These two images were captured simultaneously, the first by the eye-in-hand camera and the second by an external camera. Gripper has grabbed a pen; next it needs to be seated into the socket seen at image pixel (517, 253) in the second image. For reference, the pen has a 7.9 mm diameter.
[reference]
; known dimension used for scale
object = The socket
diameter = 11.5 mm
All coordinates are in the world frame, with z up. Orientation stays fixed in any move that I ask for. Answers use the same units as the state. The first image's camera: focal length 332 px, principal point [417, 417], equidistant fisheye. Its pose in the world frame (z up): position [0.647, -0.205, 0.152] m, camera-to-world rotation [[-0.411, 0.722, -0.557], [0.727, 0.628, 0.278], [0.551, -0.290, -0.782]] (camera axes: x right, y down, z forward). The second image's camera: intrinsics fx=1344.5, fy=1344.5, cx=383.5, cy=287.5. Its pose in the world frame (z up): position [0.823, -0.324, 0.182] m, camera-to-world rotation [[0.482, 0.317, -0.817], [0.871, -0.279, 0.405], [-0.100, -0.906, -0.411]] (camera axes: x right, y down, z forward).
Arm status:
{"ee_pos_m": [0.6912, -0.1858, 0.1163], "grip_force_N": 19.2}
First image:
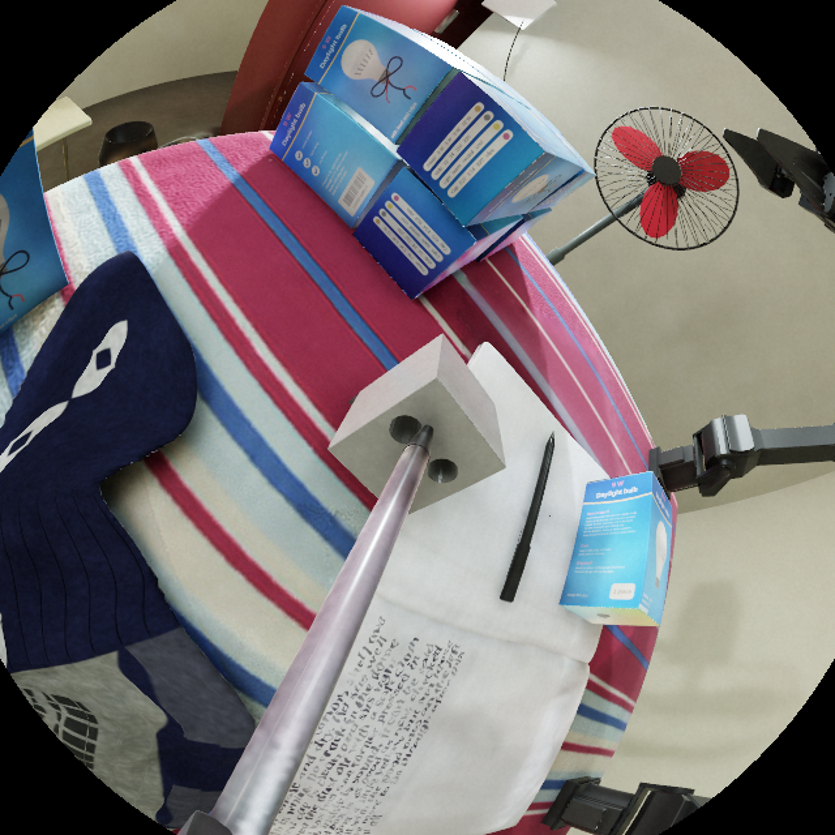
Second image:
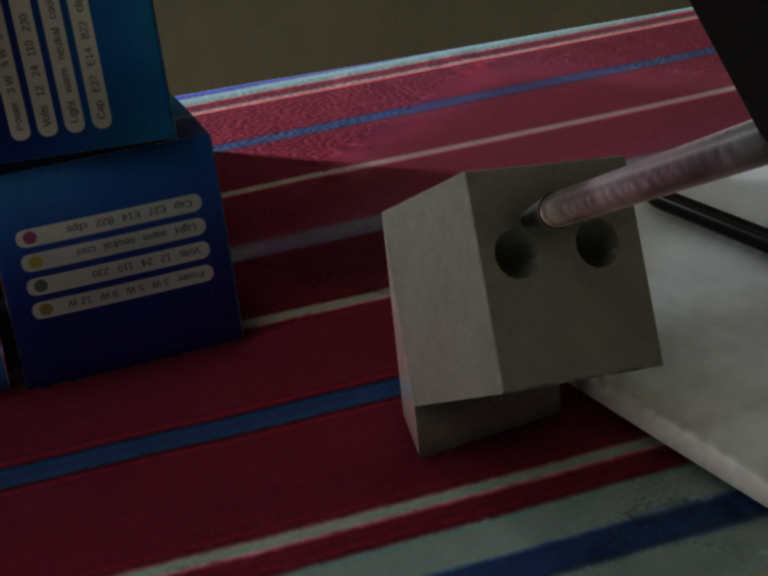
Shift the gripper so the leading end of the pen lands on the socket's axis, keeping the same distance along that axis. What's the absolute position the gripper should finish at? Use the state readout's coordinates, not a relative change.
[0.6942, -0.1901, 0.1106]
